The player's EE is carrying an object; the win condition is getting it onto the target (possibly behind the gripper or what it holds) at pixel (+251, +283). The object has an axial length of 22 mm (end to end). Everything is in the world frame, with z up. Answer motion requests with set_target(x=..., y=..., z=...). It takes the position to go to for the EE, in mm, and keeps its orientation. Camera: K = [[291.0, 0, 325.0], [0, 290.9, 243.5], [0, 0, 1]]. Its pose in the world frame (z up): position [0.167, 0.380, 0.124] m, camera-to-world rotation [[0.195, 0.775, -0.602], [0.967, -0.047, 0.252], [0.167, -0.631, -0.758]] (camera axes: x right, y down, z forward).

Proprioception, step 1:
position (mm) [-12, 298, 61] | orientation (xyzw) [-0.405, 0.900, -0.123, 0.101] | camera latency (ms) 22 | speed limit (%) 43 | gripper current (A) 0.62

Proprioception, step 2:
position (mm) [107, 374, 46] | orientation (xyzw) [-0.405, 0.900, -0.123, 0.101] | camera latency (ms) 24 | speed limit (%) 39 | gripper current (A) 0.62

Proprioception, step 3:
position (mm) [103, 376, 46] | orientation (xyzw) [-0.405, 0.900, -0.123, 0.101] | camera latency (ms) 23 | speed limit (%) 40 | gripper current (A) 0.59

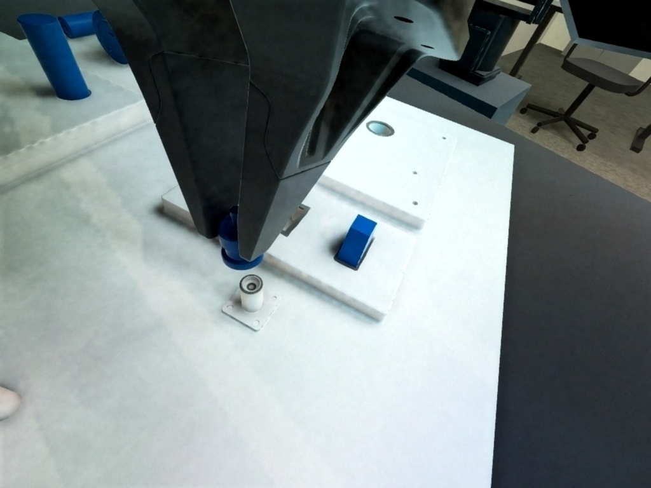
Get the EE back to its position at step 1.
set_target(x=-12, y=298, z=61)
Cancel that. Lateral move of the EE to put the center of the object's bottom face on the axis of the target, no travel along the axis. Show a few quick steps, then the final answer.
Now at [103, 376, 46]
Move by [7, 2, 0]
x: 103 + 7 = 110
y: 376 + 2 = 378
z: 46 + 0 = 46
Final answer: set_target(x=110, y=378, z=46)
